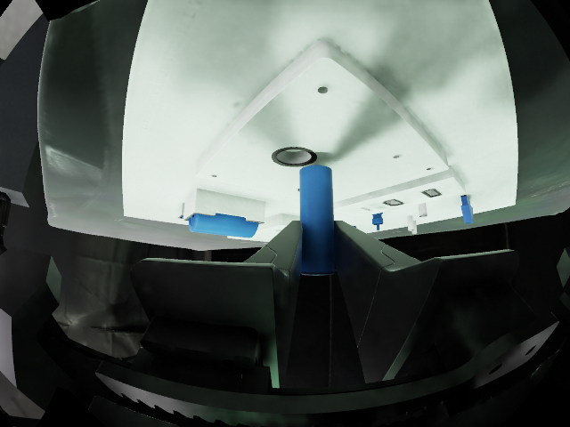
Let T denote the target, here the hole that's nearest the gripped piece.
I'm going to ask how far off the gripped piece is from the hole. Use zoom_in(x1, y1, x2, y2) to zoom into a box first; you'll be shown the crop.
zoom_in(210, 110, 410, 310)
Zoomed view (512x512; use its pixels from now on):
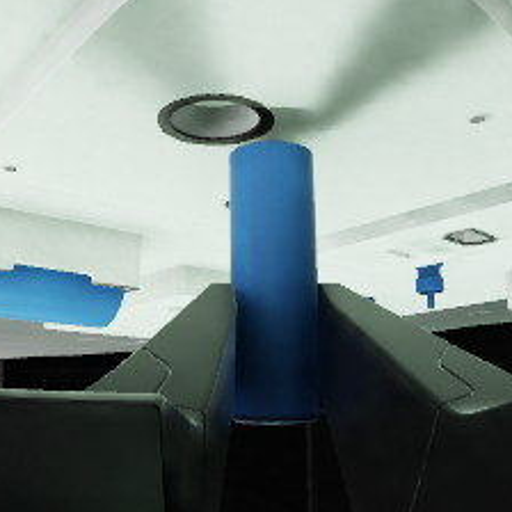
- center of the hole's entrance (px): (214, 122)
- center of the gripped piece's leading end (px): (270, 153)
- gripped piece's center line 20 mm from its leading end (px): (273, 258)
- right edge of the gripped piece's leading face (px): (312, 153)
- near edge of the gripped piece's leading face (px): (272, 139)
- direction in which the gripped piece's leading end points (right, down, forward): [0.00, -0.99, 0.15]
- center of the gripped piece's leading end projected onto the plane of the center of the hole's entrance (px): (269, 124)
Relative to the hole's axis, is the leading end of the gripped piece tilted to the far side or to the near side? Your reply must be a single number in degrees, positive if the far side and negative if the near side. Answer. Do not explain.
-5
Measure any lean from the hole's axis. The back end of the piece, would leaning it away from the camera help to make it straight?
No
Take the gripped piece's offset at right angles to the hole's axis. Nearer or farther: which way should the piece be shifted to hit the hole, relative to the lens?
Nearer
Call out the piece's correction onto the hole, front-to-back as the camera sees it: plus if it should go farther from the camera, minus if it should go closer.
-2 mm
